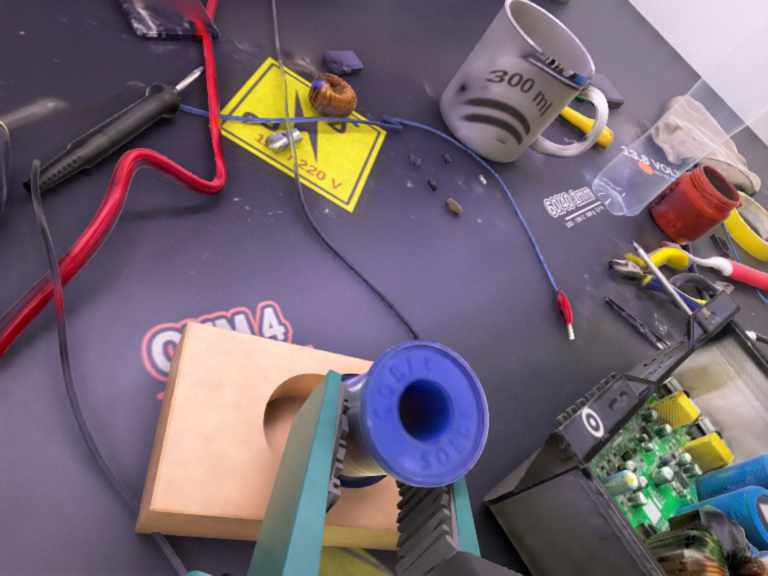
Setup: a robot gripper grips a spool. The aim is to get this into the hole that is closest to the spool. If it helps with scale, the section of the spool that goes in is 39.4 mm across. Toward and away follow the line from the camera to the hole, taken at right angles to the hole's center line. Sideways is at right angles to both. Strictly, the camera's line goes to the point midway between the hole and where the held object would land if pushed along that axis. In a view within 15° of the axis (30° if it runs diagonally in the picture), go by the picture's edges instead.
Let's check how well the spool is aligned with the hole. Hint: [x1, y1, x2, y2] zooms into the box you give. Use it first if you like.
[220, 256, 540, 576]
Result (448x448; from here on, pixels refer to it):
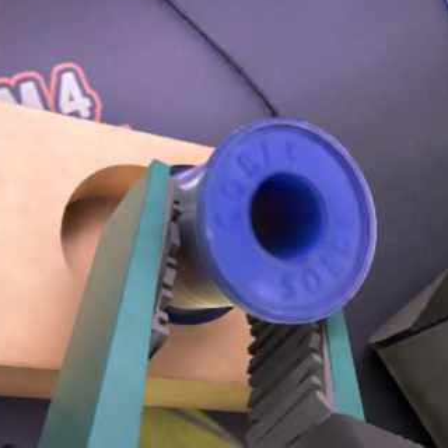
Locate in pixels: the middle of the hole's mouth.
(138, 238)
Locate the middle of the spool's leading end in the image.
(185, 243)
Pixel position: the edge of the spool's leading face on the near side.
(125, 294)
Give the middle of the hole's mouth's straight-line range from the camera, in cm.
21.7 cm
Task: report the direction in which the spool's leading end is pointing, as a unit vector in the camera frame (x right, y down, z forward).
[-0.44, 0.33, 0.84]
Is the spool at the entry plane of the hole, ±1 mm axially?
No
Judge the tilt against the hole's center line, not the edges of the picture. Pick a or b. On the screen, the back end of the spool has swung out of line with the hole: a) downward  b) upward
a
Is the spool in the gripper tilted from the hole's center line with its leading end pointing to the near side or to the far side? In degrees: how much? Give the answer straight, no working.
Far side, 11°
